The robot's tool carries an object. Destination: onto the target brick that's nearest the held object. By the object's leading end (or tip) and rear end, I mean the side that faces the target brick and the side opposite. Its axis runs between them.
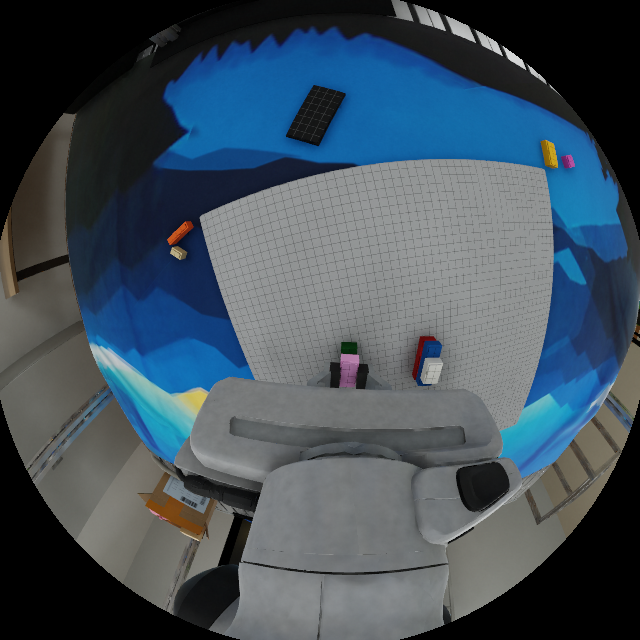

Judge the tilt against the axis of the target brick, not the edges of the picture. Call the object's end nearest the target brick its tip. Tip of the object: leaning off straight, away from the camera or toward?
Toward
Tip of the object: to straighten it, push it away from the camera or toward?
Away
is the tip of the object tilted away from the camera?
no
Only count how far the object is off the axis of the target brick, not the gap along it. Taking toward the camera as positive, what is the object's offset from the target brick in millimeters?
2.2 mm
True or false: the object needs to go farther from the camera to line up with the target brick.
True
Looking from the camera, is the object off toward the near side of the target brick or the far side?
Near side
